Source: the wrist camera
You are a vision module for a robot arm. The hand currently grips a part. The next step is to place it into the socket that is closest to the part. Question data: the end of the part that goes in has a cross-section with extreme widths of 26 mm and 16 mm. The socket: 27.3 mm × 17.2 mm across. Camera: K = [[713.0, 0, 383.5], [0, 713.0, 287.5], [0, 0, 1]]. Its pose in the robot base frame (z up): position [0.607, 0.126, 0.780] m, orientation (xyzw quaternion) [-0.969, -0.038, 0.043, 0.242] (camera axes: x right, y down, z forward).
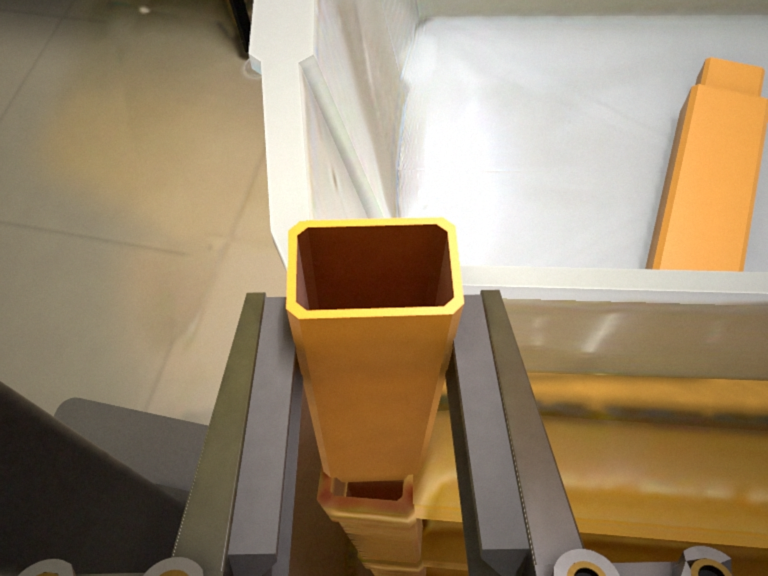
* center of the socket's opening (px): (368, 475)
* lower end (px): (372, 459)
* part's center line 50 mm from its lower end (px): (372, 415)
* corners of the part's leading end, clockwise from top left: (336, 439), (406, 436), (408, 479), (337, 482)
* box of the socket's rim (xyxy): [329, 449, 406, 501]
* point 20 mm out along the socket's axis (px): (363, 461)
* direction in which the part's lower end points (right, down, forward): [-0.02, 0.48, 0.88]
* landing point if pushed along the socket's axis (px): (373, 463)

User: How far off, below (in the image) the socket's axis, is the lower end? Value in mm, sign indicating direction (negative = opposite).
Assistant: -4.3

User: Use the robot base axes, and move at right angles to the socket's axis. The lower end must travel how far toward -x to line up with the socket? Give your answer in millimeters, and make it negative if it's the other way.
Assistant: 1.7

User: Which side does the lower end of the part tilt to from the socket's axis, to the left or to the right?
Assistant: left

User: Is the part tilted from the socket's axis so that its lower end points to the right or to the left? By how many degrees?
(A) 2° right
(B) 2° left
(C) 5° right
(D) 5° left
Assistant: D

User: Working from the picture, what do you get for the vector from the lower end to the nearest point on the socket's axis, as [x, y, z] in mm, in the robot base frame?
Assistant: [-1.7, -4.5, 0.0]

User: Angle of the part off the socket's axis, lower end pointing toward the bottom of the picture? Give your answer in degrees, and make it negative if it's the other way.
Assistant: 0

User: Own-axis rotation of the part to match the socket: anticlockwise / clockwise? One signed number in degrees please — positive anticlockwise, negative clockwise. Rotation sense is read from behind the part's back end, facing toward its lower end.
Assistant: -8

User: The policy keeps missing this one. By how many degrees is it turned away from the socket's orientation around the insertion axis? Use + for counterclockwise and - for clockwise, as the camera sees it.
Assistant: 8°

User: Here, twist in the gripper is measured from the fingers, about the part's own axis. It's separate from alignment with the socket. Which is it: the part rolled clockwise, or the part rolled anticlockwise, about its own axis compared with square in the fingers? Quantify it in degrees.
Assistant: anticlockwise, 1°

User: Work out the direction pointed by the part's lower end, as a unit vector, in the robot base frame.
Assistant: [-0.08, -0.01, -1.00]

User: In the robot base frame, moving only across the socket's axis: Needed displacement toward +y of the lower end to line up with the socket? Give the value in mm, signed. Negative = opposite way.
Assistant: -4.5
